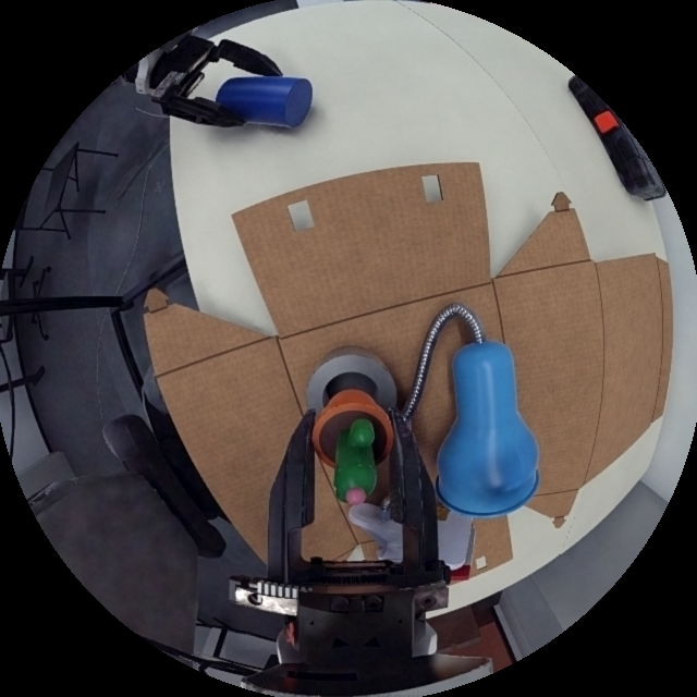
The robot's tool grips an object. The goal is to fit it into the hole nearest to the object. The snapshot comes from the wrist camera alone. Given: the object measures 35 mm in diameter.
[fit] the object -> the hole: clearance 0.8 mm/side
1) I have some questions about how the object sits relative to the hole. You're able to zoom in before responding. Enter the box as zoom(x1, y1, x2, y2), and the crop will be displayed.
zoom(250, 290, 470, 510)
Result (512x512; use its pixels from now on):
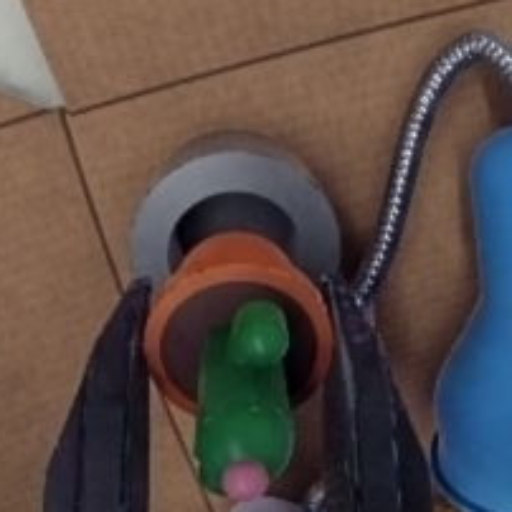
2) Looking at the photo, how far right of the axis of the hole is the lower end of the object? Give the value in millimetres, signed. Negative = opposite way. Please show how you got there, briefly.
Leading end at (236, 287), hole at (234, 256)
Gap along the axis ≈ 23.8 mm
Pushed straight in, it lands at (234, 251)
Its miss has a component of 0.0 px left
Scale that way ≈ 3.73 px/mm
Offset = 0.0 / 3.73 = 0.0 mm
Answer: 0.0
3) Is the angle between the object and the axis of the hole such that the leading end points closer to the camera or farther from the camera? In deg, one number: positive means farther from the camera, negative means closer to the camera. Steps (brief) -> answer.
Leading end at (236, 287)
50 mm back along its center line: (242, 422)
If it were straight, that would be at (241, 419)
The difference has a component of 3.0 px farther from the camera
At about 5.12 px/mm, that's 3.0 / 5.12 = 0.6 mm
Its rear end leans asin(0.6 / 50) = 1° that way, so its leading end points closer to the camera
Answer: -1
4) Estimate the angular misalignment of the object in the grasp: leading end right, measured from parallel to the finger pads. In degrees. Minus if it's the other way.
1
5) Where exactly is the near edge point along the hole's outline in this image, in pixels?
(232, 191)
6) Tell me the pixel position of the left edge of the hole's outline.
(167, 258)
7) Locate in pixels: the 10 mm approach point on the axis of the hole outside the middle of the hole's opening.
(235, 270)
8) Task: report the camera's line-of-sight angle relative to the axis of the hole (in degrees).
21
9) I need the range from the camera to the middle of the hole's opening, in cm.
15.4 cm
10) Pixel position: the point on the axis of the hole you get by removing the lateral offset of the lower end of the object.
(236, 293)
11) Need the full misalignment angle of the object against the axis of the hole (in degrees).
1
